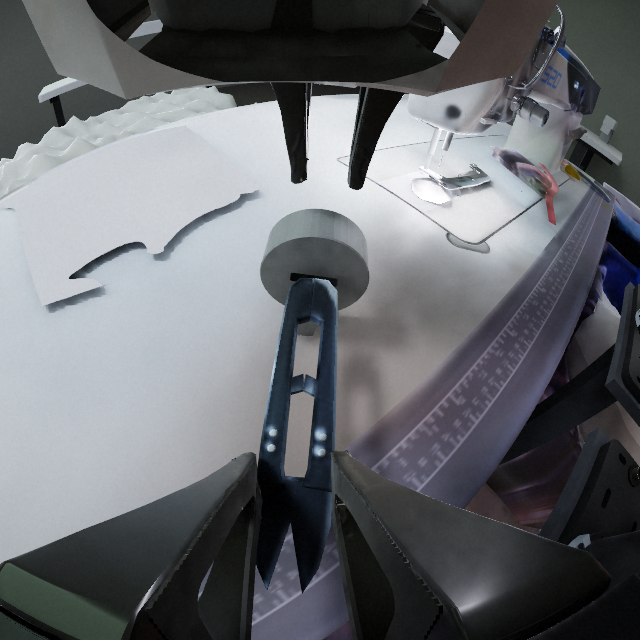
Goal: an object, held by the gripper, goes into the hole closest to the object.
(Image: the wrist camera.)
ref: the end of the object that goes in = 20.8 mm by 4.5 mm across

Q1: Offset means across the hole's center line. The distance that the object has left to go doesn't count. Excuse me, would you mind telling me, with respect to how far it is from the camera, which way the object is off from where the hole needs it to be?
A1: Too near the camera

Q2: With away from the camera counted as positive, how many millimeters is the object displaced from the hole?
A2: -3 mm

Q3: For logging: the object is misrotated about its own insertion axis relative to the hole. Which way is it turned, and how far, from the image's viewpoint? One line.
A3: counterclockwise 5 degrees

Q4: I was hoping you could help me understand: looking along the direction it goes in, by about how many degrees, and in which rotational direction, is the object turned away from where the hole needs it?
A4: 5° counterclockwise
